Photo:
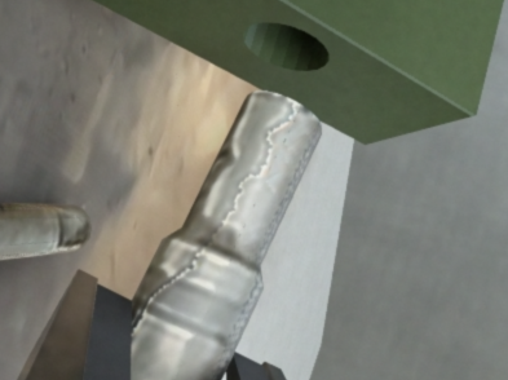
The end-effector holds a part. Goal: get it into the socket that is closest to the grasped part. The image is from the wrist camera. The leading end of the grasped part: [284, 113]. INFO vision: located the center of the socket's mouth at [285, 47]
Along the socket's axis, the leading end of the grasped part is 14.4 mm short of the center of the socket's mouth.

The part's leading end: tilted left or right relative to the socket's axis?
right
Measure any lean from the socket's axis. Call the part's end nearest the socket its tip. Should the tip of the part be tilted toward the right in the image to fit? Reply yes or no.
no
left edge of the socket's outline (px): [242, 34]
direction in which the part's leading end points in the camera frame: [0.42, -0.89, 0.18]
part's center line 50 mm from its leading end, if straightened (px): [217, 340]
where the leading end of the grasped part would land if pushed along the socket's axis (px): [302, 53]
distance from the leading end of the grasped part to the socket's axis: 4 mm
